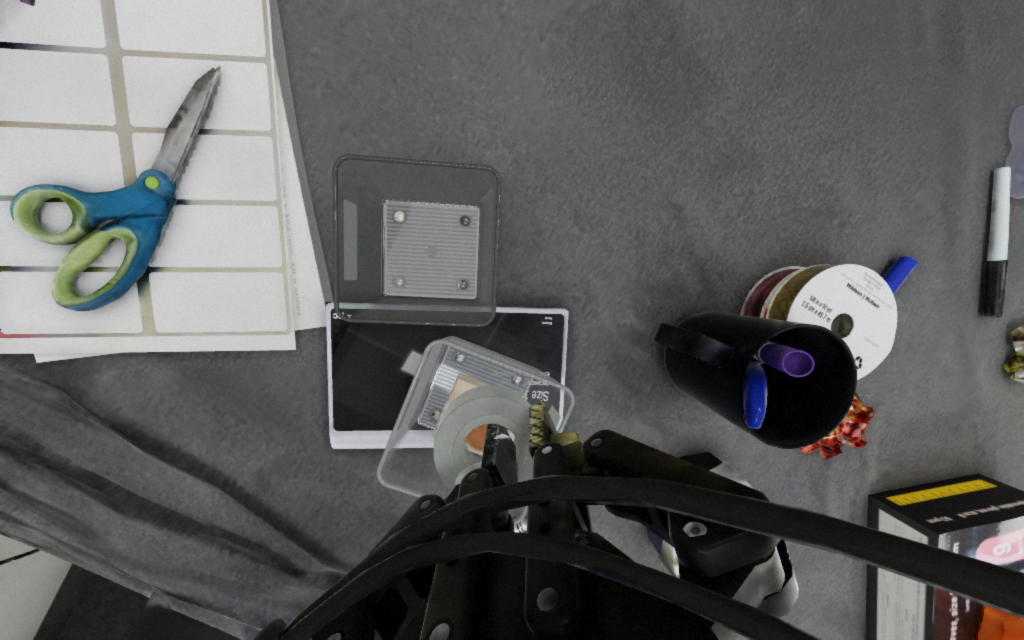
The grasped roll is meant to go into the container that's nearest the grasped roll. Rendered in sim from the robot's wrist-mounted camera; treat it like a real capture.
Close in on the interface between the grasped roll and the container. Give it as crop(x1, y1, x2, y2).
crop(270, 150, 670, 550)
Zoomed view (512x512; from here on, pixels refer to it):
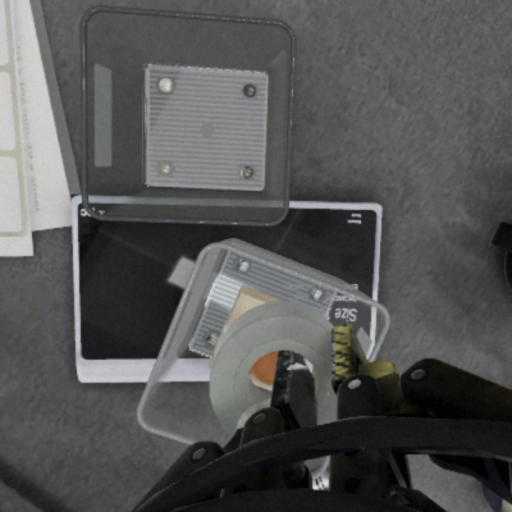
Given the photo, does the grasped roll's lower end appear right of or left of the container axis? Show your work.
Leading end at (280, 364), container at (265, 367)
Gap along the axis ≈ 32.7 mm
Pushed straight in, it lands at (278, 334)
Its miss has a component of 14.3 px right
Scale that way ≈ 2.07 px/mm
Offset = 14.3 / 2.07 = 6.9 mm
Final answer: Right
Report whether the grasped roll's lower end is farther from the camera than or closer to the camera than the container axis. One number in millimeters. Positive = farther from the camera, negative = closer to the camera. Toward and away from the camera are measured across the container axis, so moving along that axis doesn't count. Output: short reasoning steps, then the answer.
Leading end at (280, 364), container at (265, 367)
Gap along the axis ≈ 32.7 mm
Pushed straight in, it lands at (278, 334)
Its miss has a component of 32.0 px closer to the camera
Scale that way ≈ 1.97 px/mm
Offset = 32.0 / 1.97 = 16.2 mm
Final answer: -16.2
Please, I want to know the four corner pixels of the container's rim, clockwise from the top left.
(208, 242), (391, 312), (317, 481), (135, 423)
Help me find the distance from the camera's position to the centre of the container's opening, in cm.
23.8 cm
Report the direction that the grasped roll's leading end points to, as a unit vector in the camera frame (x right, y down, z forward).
[-0.09, -0.10, 0.99]
